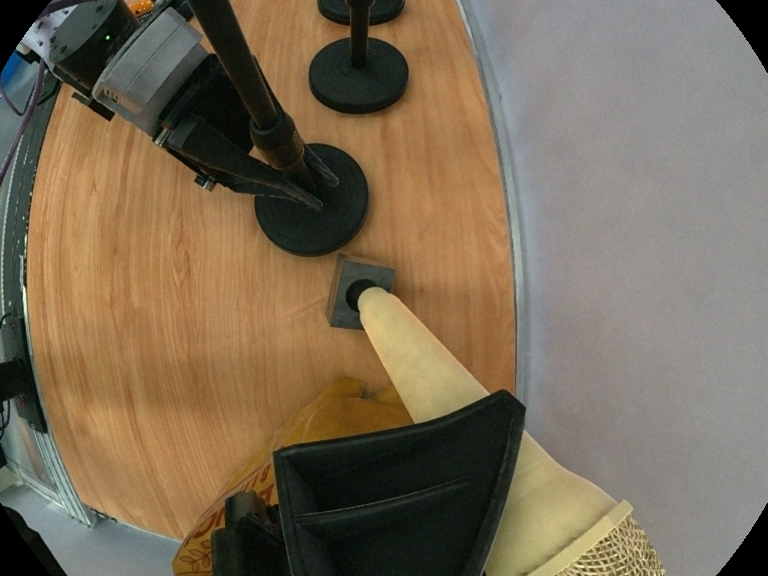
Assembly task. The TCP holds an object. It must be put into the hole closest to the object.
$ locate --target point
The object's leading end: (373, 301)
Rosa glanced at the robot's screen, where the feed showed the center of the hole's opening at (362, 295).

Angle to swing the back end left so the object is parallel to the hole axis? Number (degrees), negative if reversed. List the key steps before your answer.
Leading end at (373, 301)
50 mm back along its center line: (395, 332)
If it were straight, that would be at (396, 330)
The difference has a component of 1.4 px left
At about 1.51 px/mm, that's 1.4 / 1.51 = 0.9 mm
Its back end leans asin(0.9 / 50) = 1° that way, so its leading end points right
Answer: -1
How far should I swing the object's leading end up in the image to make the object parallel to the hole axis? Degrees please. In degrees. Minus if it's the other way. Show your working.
Leading end at (373, 301)
50 mm back along its center line: (395, 332)
If it were straight, that would be at (396, 330)
The difference has a component of 2.1 px down in the image
At about 1.41 px/mm, that's 2.1 / 1.41 = 1.5 mm
Its back end leans asin(1.5 / 50) = 2° that way, so its leading end points up in the image
Answer: -2
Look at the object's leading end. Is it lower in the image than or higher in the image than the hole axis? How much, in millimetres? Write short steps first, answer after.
Leading end at (373, 301), hole at (362, 295)
Gap along the axis ≈ 4.3 mm
Pushed straight in, it lands at (371, 299)
Its miss has a component of 5.1 px down in the image
Scale that way ≈ 1.2 px/mm
Offset = 5.1 / 1.2 = 4.2 mm
Answer: Lower, 4.2 mm
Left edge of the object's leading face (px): (357, 303)
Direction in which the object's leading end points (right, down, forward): [-0.31, -0.35, 0.89]
